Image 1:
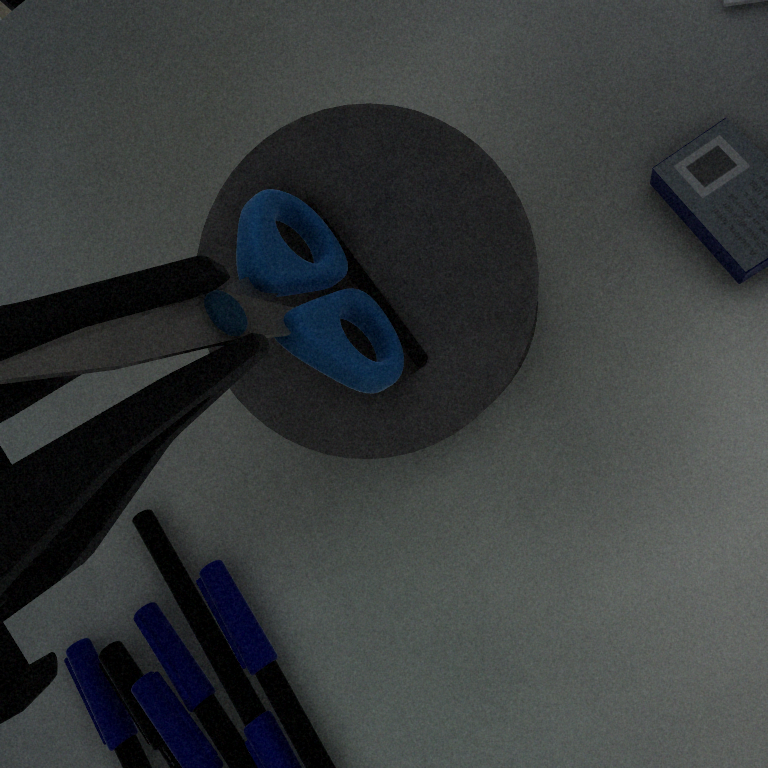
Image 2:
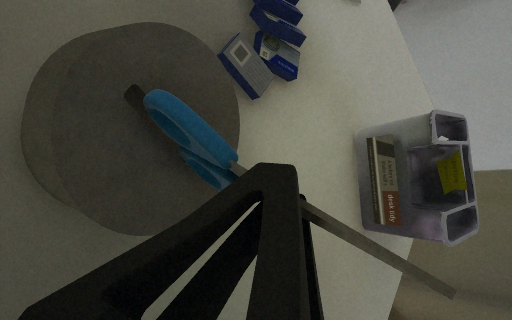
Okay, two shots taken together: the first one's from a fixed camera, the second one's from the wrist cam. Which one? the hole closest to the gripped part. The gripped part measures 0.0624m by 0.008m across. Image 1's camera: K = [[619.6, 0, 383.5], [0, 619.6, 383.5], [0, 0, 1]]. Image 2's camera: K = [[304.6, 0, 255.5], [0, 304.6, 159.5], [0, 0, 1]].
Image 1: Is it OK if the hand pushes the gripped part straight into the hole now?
Not yet. Tilt the gripped part's rear end 8° right and 8° up in the image, pivoting on its leading end. Turn it 4° counterclockwise, as seen from its rear end. Then push it straight in.
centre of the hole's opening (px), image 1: [357, 286]
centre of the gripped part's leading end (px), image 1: [354, 284]
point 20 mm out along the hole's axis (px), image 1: [341, 283]
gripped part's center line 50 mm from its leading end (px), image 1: [276, 304]
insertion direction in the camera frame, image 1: [0.18, -0.10, 0.98]
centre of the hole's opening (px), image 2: [170, 134]
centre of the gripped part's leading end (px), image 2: [173, 135]
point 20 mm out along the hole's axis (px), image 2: [195, 139]
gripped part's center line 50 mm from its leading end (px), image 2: [232, 168]
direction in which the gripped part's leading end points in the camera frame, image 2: [-0.67, -0.33, 0.67]
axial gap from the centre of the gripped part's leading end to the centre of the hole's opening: 3 mm
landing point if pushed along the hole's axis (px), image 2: [169, 134]
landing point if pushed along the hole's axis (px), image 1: [356, 285]
